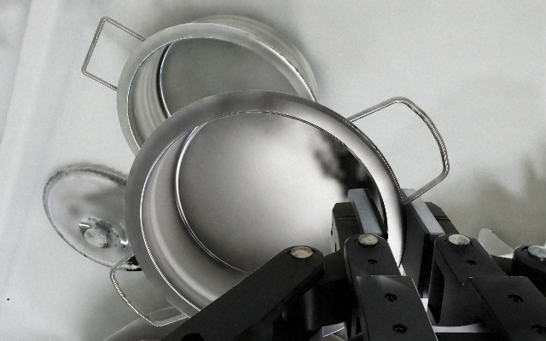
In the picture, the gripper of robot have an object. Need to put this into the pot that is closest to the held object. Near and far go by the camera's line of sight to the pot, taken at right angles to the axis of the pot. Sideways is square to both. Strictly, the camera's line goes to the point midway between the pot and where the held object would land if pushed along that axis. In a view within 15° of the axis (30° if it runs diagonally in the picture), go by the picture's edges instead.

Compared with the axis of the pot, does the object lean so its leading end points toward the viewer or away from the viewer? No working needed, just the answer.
away
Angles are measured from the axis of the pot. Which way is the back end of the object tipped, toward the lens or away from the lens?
Toward the lens
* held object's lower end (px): (271, 195)
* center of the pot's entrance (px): (216, 131)
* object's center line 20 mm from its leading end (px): (264, 218)
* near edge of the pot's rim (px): (250, 49)
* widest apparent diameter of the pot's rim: 192 px
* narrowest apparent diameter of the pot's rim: 154 px
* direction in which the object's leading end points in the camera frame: [0.14, -0.37, 0.92]
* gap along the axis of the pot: 29.7 mm
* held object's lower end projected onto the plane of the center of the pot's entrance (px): (285, 156)
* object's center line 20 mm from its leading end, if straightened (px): (260, 228)
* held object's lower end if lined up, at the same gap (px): (193, 167)
